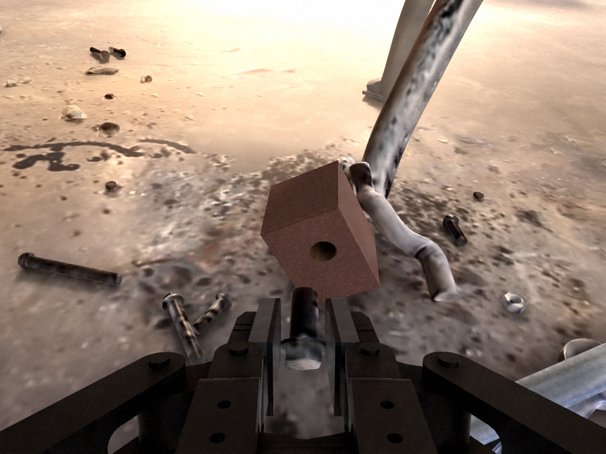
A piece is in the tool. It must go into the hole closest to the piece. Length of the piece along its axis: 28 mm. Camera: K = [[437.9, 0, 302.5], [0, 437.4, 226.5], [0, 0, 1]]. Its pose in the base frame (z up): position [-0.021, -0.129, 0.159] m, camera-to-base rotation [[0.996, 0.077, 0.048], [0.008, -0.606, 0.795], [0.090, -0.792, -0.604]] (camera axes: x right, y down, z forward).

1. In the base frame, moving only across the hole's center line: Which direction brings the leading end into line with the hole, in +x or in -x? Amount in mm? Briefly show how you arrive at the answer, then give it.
Move right ≈ 6.4 mm, along [1.00, -0.05, 0.06]
Move away from the camera ≈ 2.0 mm, along [0.06, 0.00, -1.00]
x: 6.4 × 1.0 + 2.0 × 0.06 = 6.5 mm
=> +x, 6.5 mm
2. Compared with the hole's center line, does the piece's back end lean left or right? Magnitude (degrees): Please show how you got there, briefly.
Leading end at (304, 292)
20 mm back along its center line: (302, 342)
If it were straight, that would be at (301, 334)
The difference has a component of 1.1 px right
At about 2.86 px/mm, that's 1.1 / 2.86 = 0.4 mm
Its back end leans asin(0.4 / 20) = 1° that way, so its leading end points left
=> right, 1°
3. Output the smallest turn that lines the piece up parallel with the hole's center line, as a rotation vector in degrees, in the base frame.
[-16, 1, -2]
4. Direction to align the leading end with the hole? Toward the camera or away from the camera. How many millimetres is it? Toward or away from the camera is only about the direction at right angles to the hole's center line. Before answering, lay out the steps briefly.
Leading end at (304, 292), hole at (323, 251)
Gap along the axis ≈ 27.3 mm
Pushed straight in, it lands at (308, 247)
Its miss has a component of 3.6 px toward the camera
Scale that way ≈ 1.77 px/mm
Offset = 3.6 / 1.77 = 2.0 mm
=> away, 2.0 mm
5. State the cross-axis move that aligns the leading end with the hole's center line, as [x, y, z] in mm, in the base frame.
[6.5, -0.3, -1.6]
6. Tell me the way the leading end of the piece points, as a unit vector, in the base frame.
[0.01, 0.96, 0.28]
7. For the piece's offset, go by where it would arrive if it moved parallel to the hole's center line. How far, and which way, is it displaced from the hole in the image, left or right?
6.4 mm left
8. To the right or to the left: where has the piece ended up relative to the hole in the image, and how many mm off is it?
To the left, 6.4 mm
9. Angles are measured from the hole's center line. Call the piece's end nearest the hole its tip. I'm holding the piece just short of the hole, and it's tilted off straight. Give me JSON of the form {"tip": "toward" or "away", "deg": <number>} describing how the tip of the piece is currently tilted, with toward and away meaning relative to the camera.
{"tip": "toward", "deg": 17}
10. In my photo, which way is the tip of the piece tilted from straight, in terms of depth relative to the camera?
Toward the camera
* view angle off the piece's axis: 62°
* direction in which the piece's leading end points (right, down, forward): [0.05, -0.80, 0.59]
